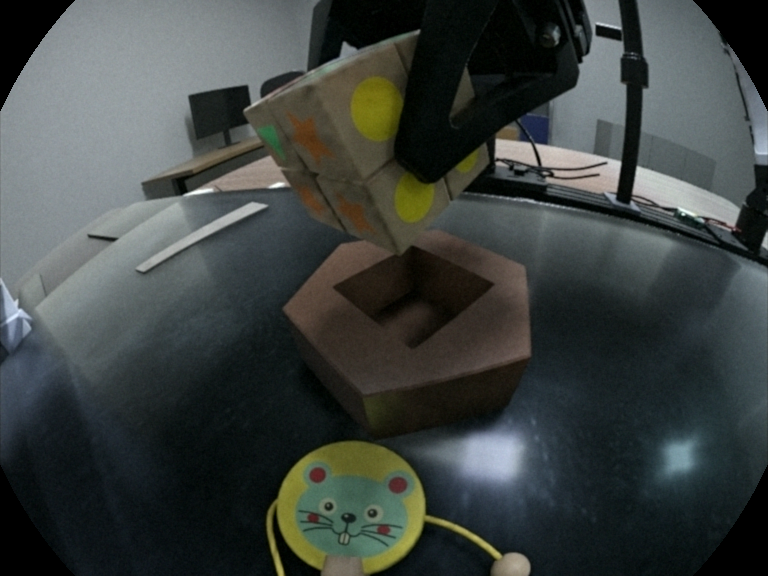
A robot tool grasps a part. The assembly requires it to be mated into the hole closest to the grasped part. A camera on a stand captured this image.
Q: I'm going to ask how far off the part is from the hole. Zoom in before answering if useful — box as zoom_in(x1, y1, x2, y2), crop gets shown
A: zoom_in(260, 0, 710, 450)
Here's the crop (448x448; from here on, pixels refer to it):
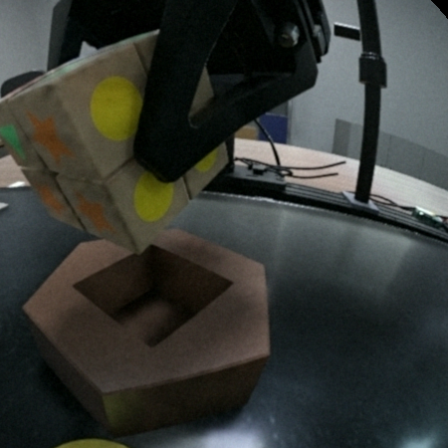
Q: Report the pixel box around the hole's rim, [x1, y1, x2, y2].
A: [70, 243, 235, 349]
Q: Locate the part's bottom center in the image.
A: (136, 190)
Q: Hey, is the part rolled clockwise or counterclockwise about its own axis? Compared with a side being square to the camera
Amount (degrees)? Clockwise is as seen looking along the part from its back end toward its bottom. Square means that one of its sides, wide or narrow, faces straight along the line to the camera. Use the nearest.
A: 35° counterclockwise
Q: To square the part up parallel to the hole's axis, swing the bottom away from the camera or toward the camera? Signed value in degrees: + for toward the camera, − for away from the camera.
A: 14
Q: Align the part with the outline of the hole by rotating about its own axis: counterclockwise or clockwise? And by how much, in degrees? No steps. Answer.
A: 1° clockwise
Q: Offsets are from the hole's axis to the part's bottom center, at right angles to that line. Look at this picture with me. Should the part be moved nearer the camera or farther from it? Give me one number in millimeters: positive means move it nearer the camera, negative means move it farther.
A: -1.8 mm
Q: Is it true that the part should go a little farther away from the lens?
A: Yes
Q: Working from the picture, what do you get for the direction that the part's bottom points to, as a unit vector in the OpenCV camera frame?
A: [0.35, 0.60, 0.72]
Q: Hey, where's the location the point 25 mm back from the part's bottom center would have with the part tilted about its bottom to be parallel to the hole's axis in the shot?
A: (131, 122)
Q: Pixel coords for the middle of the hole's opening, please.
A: (152, 284)
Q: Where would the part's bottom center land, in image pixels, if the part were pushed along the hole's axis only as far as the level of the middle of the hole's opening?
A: (141, 286)
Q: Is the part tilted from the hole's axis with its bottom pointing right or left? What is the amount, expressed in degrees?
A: 16° right
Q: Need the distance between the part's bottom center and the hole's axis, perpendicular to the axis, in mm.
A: 5.3
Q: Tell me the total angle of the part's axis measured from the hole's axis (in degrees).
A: 21
